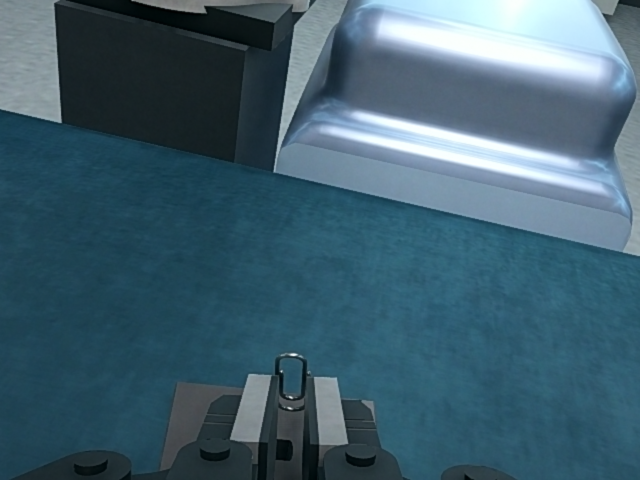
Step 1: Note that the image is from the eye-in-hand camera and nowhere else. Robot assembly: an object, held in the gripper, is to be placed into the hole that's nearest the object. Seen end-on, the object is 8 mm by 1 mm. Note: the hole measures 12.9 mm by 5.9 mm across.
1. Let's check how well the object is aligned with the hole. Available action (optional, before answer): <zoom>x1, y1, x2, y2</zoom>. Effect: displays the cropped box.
<zoom>180, 260, 400, 480</zoom>
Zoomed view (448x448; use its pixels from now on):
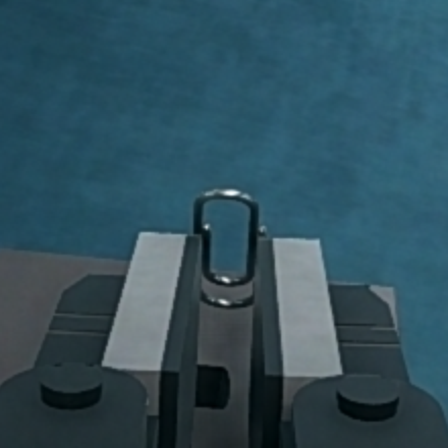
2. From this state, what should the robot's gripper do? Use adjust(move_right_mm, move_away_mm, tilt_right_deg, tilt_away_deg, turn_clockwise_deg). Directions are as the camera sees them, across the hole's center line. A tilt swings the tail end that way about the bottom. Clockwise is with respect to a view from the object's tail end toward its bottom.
adjust(-4.2, -9.9, 5, 17, -3)
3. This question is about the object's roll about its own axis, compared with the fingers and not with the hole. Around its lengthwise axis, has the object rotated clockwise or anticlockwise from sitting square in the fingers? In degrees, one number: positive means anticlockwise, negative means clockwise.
-2
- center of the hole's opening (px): (174, 383)
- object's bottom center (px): (226, 305)
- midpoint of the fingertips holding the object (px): (224, 347)
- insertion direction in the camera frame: [-0.16, 0.80, 0.58]
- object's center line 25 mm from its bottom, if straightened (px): (258, 156)
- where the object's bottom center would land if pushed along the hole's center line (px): (223, 323)
